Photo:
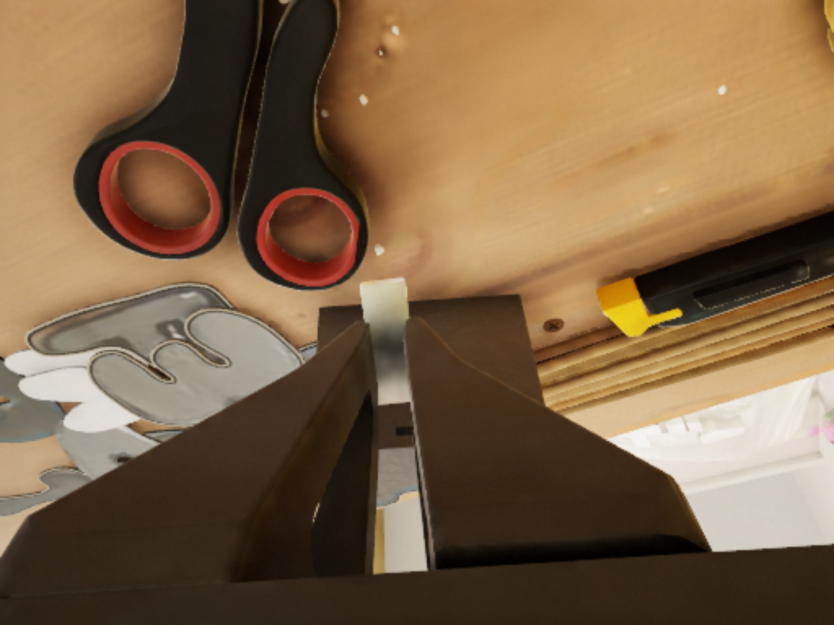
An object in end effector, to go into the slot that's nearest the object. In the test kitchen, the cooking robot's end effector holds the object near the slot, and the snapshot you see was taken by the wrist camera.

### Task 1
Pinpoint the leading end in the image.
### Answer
x=397, y=401
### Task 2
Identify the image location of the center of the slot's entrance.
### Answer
x=414, y=430
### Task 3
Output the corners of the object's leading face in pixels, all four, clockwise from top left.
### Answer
x=376, y=400, x=417, y=397, x=417, y=402, x=376, y=405
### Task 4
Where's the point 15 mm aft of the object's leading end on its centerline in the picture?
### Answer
x=389, y=345
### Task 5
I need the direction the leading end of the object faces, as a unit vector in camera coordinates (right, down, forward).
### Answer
[0.08, 0.81, 0.58]
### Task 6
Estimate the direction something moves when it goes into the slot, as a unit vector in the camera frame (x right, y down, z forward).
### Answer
[0.03, 0.66, 0.75]
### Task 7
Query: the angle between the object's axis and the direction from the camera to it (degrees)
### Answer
46
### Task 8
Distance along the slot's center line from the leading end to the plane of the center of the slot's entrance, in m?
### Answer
0.0267 m
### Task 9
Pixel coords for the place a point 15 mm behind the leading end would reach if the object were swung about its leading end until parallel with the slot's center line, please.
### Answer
x=392, y=358
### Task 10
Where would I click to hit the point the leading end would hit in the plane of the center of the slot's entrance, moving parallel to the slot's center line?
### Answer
x=403, y=461
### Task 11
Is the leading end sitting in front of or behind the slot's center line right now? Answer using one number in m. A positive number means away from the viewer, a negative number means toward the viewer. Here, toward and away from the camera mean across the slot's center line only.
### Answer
-0.0082
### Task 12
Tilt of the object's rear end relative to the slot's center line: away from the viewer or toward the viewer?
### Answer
away
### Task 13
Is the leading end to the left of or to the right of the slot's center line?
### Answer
left
